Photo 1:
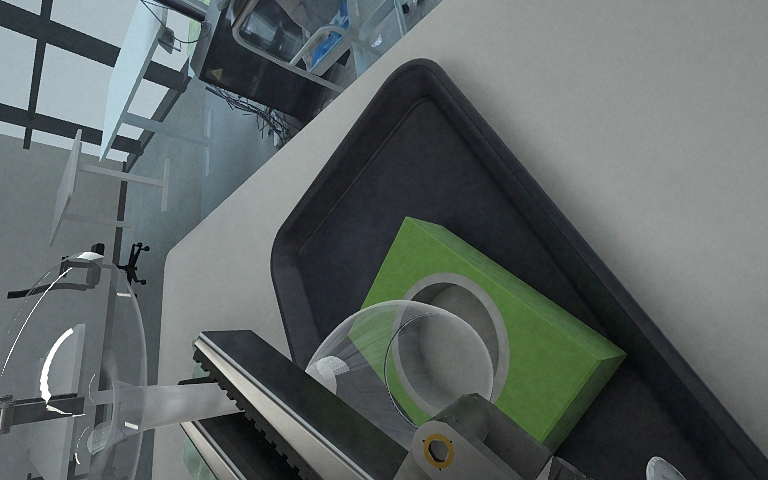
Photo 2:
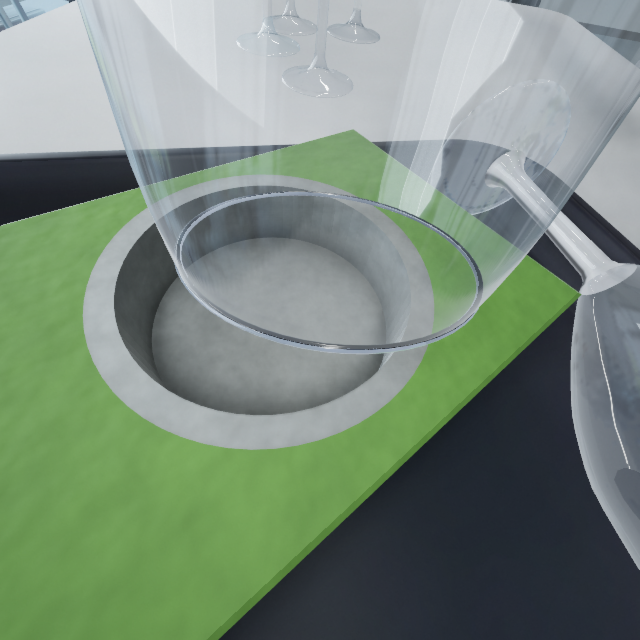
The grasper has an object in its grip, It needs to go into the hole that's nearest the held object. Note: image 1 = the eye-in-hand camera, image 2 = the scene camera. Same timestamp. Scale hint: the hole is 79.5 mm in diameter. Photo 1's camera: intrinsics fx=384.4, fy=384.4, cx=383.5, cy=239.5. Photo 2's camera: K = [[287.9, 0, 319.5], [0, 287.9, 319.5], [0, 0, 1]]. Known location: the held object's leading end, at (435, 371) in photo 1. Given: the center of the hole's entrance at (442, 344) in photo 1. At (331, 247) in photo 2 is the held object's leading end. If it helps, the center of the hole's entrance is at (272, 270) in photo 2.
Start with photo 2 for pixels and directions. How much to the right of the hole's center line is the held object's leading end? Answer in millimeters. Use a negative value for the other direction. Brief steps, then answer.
Leading end at (331, 247), hole at (272, 270)
Gap along the axis ≈ 11.9 mm
Pushed straight in, it lands at (326, 278)
Its miss has a component of 54.5 px right
Scale that way ≈ 3.55 px/mm
Offset = 54.5 / 3.55 = 15.4 mm
=> 15.4

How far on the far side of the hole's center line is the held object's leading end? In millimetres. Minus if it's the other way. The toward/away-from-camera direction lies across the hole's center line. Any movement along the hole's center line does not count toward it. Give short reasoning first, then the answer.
Photo 2: leading end at (331, 247), hole at (272, 270)
Photo 1: leading end at (435, 371), hole at (442, 344)
Let g be the gap along the axis, d the offset away from photo 2's camera, and s the offset to the right in photo 2
s ≈ 15.3 mm
In photo 2 it looks 5.3 mm out along the axis: 0.66 g + 0.74 d - 0.1 s = 5.3
In photo 1 it looks 6.2 mm out along the axis: 0.61 g - 0.78 d - 0.13 s = 6.2
Solving: g = 11.8 mm, d = -1.3 mm
=> -1.3

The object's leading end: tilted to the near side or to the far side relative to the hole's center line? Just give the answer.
Near side
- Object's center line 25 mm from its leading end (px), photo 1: (417, 373)
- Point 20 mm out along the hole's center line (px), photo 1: (422, 346)
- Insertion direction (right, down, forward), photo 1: [0.72, 0.14, 0.68]
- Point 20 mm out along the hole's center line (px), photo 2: (268, 210)
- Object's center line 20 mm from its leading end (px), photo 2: (344, 157)
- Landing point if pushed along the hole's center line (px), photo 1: (447, 369)
